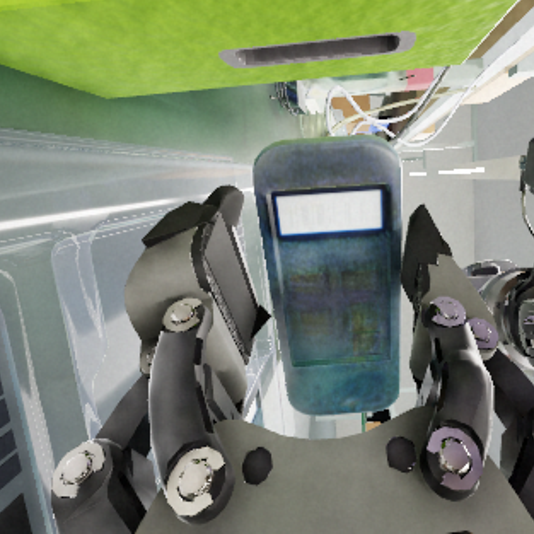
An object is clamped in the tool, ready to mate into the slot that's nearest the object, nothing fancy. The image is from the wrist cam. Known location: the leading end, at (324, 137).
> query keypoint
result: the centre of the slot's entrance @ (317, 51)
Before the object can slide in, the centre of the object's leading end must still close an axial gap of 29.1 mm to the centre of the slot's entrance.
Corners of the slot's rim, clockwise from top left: (229, 51), (402, 33), (396, 51), (245, 66)
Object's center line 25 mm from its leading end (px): (329, 206)
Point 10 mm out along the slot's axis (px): (319, 82)
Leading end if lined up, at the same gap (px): (324, 138)
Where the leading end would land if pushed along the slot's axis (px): (317, 47)
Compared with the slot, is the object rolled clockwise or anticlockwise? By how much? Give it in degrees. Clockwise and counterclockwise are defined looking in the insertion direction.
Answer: 4 degrees clockwise
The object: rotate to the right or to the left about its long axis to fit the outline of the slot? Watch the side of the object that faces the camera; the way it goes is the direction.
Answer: Left
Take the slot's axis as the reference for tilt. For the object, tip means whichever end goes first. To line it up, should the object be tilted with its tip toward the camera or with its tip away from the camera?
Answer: Tilt it 14° with its tip away from the camera.
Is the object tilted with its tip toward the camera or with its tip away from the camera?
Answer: It's tilted 14° with its tip toward the camera.
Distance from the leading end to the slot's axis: 3 mm
